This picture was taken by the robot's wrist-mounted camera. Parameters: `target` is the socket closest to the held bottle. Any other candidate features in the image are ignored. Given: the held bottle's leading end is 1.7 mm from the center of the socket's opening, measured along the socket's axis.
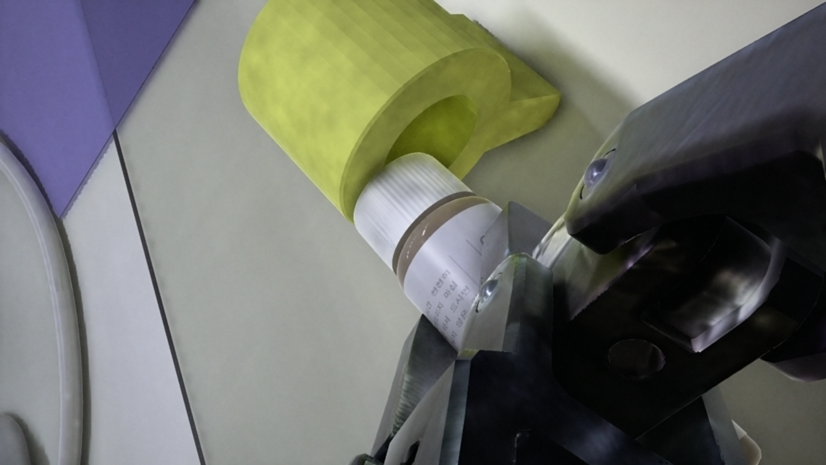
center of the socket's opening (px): (431, 146)
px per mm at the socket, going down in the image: 5.1
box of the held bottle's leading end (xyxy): [351, 150, 436, 234]
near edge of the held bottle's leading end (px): (372, 174)
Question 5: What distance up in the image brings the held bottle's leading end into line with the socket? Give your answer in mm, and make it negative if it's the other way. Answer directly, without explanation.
11.6
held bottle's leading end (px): (395, 193)
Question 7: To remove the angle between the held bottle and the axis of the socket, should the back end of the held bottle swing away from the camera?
yes
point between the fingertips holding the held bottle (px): (506, 303)
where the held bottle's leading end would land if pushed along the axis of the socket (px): (390, 188)
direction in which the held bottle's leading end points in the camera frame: [-0.61, -0.63, 0.48]
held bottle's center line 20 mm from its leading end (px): (460, 259)
